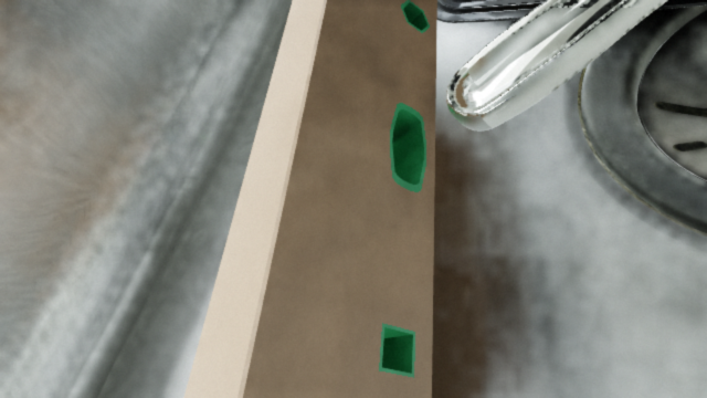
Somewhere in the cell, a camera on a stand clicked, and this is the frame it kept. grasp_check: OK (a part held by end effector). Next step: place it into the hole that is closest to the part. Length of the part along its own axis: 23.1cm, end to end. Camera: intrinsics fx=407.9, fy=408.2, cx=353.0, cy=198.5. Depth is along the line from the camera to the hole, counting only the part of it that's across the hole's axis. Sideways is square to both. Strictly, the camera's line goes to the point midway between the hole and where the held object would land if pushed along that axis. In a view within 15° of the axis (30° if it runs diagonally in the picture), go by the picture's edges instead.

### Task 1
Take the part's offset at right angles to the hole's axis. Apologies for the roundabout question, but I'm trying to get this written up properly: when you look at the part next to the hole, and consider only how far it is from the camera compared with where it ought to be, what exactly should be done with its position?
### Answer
Move it closer to the camera
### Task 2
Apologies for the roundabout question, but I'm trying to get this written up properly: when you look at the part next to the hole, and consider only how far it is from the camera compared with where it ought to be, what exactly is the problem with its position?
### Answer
It's too far from the camera
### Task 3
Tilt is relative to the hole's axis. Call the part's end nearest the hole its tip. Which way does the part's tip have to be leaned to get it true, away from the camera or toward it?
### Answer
Away
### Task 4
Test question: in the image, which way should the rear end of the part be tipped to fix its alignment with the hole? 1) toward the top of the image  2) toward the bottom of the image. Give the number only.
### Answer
2
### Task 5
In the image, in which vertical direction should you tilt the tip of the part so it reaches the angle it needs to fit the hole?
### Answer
Up
